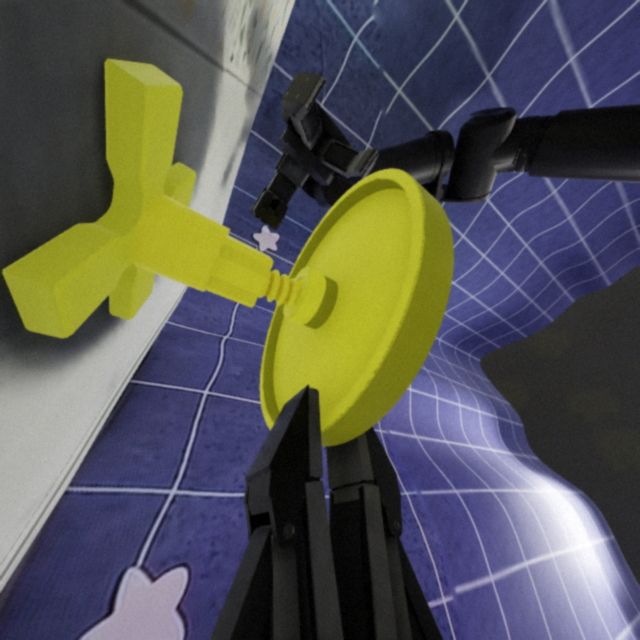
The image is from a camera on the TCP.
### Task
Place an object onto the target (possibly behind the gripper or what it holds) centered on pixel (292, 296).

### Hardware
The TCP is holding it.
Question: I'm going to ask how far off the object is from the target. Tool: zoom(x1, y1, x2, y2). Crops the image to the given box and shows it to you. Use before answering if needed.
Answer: zoom(260, 230, 360, 330)
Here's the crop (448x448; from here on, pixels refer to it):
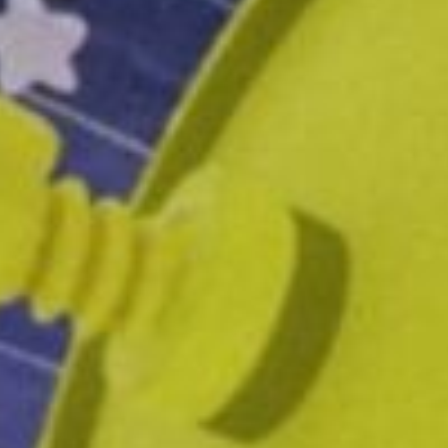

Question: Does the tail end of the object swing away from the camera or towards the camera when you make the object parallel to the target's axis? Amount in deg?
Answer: Away, 1°

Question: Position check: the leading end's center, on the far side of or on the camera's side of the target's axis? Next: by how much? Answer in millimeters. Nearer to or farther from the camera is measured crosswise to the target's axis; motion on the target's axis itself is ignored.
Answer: Hard to tell from this view: somewhere between 1 mm to the camera's side and 10 mm to the far side. I'd look again from closer, or from another side.

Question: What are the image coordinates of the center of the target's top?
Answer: (144, 299)

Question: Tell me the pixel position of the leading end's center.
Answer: (158, 279)

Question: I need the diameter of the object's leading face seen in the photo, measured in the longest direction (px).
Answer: 251 px

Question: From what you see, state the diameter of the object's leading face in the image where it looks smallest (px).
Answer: 72 px

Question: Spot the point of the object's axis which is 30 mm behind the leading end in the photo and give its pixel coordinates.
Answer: (307, 345)

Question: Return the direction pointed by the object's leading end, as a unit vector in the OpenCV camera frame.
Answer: [-0.84, -0.34, -0.42]

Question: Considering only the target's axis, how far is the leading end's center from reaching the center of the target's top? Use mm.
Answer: 3 mm

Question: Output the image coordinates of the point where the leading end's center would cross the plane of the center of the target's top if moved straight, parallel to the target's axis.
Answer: (143, 272)
